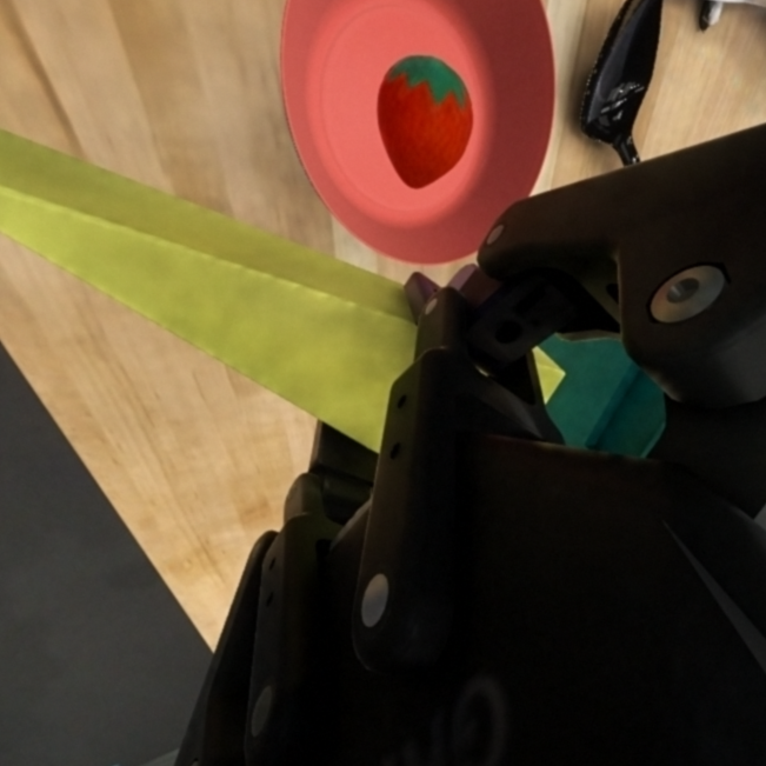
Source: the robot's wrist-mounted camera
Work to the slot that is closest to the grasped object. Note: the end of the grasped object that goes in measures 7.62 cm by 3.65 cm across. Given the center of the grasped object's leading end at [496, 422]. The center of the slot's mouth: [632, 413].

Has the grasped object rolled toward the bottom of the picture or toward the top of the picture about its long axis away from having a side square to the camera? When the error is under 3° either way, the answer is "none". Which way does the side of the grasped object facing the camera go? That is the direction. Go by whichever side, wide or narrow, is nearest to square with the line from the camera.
Down
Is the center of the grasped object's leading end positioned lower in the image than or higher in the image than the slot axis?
Lower
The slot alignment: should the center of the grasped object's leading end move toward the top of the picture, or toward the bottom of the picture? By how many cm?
Up, 1.03 cm
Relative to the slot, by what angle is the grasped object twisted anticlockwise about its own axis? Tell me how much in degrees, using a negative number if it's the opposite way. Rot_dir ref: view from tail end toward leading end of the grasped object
-6.2
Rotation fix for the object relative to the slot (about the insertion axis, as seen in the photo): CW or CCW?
CCW
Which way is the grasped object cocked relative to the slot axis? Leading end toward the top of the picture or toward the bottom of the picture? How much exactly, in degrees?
Down, 4.0°
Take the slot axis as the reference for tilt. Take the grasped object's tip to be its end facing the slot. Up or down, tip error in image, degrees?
Down 4.0°
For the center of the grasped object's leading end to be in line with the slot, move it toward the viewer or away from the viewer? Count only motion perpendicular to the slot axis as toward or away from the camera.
Away
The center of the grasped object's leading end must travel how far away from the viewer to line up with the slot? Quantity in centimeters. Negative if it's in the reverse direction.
0.96
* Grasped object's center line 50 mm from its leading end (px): [392, 406]
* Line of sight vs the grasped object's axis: 51.9°
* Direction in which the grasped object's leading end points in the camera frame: [0.85, 0.14, 0.51]
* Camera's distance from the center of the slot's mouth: 25.6 cm
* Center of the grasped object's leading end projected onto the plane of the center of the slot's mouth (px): [646, 431]
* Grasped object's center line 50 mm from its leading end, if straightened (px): [391, 415]
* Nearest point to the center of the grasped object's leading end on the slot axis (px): [485, 398]
